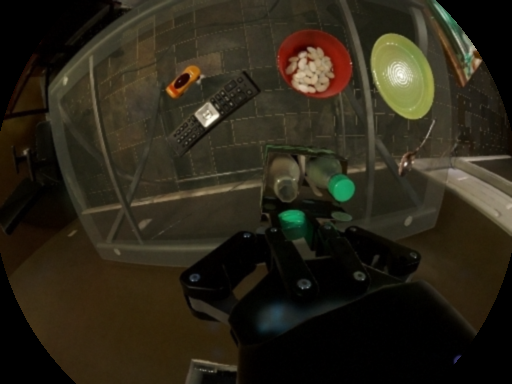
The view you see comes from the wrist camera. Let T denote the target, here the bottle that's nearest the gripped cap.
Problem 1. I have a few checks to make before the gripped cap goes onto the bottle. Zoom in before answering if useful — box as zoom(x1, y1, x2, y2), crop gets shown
zoom(250, 160, 350, 260)
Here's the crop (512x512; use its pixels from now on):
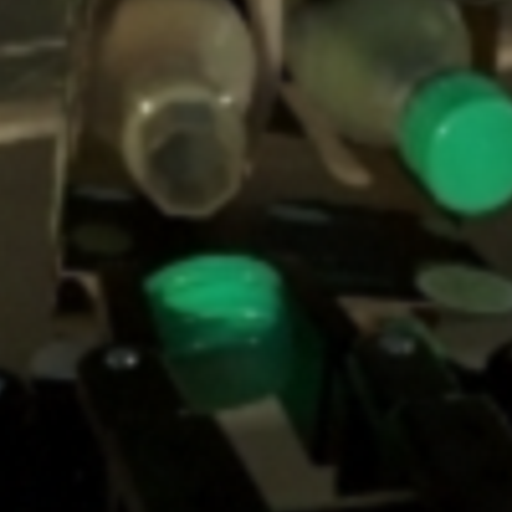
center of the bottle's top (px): [191, 170]
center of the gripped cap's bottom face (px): [208, 295]
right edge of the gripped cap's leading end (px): [282, 282]
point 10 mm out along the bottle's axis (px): [197, 192]
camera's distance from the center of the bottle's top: 18.1 cm
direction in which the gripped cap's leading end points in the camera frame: [0.00, -0.77, 0.64]
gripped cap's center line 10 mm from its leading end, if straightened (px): [215, 327]
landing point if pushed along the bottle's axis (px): [191, 221]
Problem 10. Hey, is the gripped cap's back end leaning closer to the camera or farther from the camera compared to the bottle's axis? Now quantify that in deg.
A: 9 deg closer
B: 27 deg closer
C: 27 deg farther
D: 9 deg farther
C
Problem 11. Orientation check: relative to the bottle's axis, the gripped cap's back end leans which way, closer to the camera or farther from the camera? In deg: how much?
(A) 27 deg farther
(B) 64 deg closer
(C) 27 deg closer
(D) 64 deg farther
A
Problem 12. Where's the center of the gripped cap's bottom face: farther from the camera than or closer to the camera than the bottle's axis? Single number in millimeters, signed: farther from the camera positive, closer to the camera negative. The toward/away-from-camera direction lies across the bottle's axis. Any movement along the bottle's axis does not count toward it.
10.8
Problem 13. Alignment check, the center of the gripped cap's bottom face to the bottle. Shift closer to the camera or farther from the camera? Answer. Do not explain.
closer
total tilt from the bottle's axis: 27 deg
